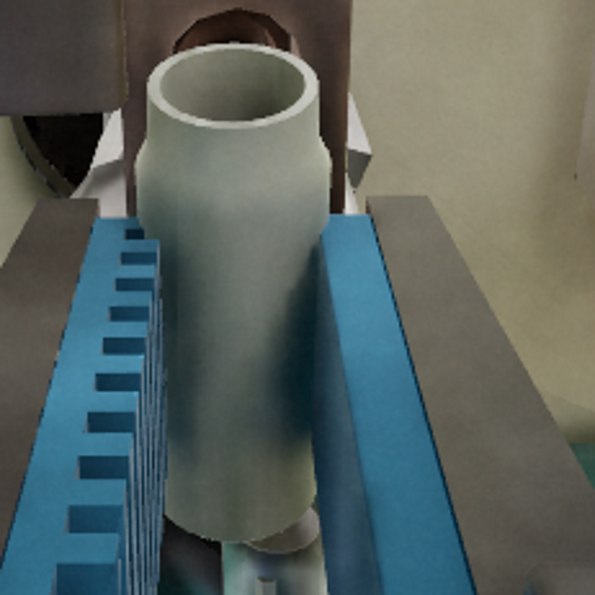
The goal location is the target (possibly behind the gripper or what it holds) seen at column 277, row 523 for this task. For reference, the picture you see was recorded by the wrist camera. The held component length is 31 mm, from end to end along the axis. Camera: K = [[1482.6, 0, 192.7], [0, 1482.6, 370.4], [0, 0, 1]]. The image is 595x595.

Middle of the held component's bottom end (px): [234, 486]
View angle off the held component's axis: 45.2°
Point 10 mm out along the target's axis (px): [278, 403]
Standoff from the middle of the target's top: 3 mm
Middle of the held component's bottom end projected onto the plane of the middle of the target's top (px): [234, 522]
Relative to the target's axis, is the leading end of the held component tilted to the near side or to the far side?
Far side
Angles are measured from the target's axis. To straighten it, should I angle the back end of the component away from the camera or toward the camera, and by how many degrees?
Away from the camera, 6.3 degrees
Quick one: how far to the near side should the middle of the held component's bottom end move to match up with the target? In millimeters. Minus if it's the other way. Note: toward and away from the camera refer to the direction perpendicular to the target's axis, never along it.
0
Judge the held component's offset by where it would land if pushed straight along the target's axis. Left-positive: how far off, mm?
3 mm
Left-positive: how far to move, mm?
-3 mm
